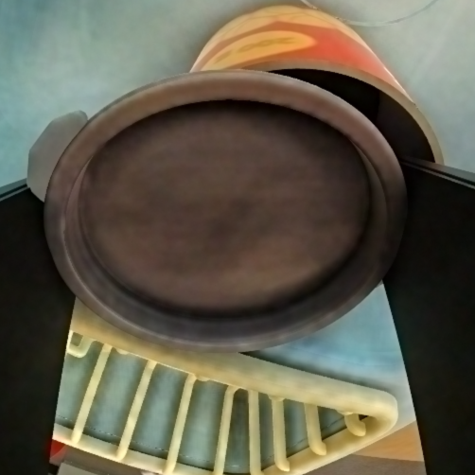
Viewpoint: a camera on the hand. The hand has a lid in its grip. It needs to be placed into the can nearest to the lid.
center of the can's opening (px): [294, 210]
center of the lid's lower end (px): [226, 223]
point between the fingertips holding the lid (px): [219, 170]
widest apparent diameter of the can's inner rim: 288 px
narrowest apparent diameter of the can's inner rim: 233 px
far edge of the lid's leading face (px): [226, 315]
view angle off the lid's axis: 40.1°
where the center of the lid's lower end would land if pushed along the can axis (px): [228, 209]
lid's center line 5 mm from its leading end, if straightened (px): [223, 241]
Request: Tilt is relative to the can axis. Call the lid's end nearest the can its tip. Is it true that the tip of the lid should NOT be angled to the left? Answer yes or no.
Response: yes
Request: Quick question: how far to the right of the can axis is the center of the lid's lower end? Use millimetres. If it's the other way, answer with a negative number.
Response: -13
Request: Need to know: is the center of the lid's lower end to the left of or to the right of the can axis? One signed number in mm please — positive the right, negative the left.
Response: -13
